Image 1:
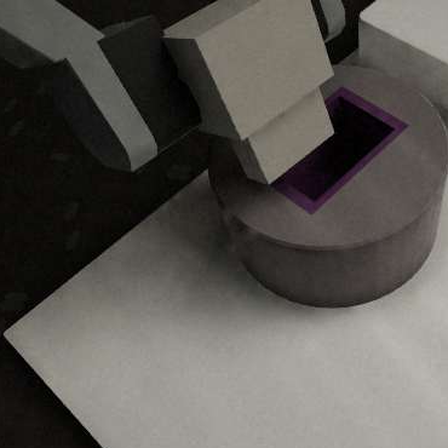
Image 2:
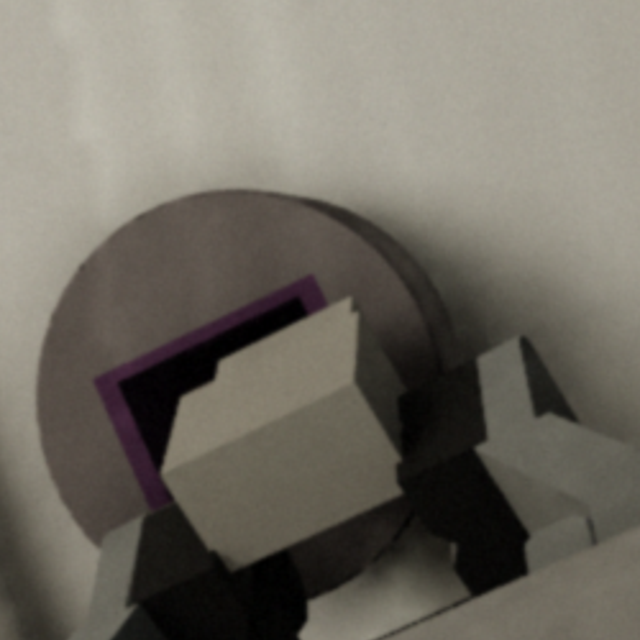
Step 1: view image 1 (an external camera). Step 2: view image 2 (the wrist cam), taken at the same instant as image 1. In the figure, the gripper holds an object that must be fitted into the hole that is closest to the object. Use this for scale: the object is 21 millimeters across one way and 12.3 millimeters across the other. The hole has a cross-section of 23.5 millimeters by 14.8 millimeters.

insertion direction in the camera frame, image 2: [0.20, 0.06, 0.98]
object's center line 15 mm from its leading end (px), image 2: (295, 425)
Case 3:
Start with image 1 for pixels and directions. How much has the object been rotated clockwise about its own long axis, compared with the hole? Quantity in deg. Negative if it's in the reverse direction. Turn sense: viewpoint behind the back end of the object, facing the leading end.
-1.3
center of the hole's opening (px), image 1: (327, 145)
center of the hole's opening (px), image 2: (234, 399)
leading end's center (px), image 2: (303, 358)
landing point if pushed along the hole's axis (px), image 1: (293, 179)
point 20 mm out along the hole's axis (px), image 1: (319, 61)
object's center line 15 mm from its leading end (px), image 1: (255, 74)
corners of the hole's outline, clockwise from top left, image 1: (258, 162), (339, 95), (395, 128), (314, 202)
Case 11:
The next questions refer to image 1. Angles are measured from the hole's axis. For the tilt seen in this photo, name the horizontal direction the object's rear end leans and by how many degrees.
Left, 11.7°
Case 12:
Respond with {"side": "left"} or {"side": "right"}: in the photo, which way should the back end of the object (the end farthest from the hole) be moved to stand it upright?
{"side": "right"}
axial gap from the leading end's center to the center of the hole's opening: 7.1 mm
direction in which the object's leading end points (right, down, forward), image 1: [0.29, 0.73, 0.62]
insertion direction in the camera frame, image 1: [0.04, 0.51, 0.86]
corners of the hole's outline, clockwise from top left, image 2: (117, 382), (298, 295), (355, 416), (170, 502)
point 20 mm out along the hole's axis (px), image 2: (191, 417)
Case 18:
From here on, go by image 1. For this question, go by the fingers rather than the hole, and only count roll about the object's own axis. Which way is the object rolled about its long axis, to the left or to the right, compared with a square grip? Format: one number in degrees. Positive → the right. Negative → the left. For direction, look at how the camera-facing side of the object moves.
-0.5
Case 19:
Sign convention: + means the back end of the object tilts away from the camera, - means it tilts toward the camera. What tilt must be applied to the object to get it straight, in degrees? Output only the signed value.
-20.2
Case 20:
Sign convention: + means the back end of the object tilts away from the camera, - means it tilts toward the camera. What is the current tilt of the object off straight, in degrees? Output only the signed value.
+20.2
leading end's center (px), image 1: (288, 154)
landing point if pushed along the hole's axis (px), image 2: (314, 354)
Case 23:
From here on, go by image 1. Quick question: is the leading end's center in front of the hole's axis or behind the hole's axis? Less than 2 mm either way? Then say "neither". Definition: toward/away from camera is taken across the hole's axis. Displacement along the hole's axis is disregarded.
in front
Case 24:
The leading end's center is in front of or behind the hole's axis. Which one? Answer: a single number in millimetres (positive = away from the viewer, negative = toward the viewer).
-7.4
